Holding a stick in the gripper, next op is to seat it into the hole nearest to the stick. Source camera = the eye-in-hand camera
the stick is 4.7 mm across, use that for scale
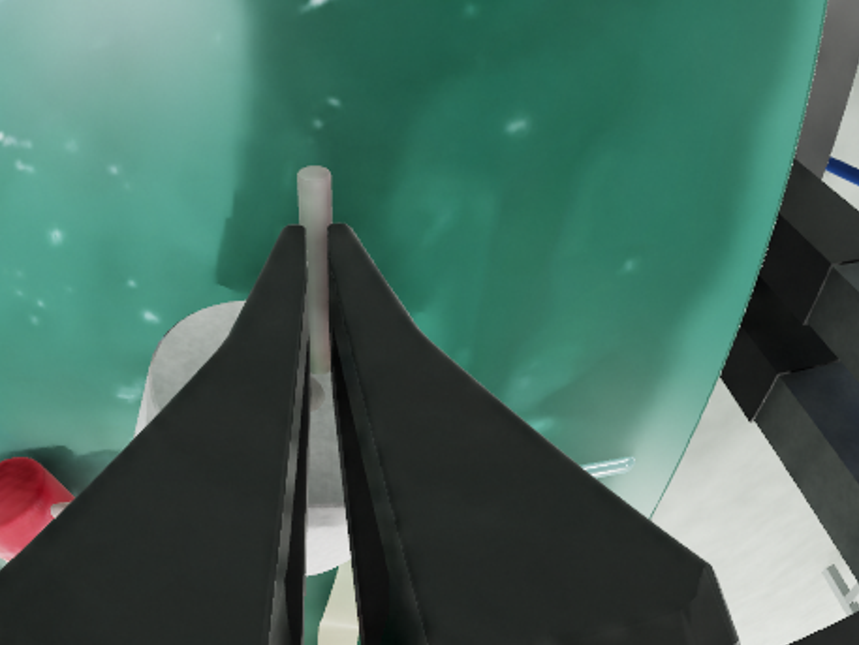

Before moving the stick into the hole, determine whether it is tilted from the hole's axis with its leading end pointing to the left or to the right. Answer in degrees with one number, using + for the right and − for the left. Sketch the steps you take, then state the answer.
Leading end at (319, 366)
30 mm back along its center line: (315, 217)
If it were straight, that would be at (376, 223)
The difference has a component of 58.8 px to the left
At about 6.91 px/mm, that's 58.8 / 6.91 = 8.5 mm
Its back end leans asin(8.5 / 30) = 16° that way, so its leading end points to the right
Answer: 16
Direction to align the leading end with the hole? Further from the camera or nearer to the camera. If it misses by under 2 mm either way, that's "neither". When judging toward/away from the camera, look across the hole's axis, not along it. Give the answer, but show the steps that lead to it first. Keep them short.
Leading end at (319, 366), hole at (294, 390)
Gap along the axis ≈ 8.7 mm
Pushed straight in, it lands at (305, 399)
Its miss has a component of 4.7 px nearer to the camera
Scale that way ≈ 3.91 px/mm
Offset = 4.7 / 3.91 = 1.2 mm
Answer: neither
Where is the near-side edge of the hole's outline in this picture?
(286, 410)
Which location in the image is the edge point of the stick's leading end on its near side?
(316, 376)
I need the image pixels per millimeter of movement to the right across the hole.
5.8
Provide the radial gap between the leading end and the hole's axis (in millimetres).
2.7 mm
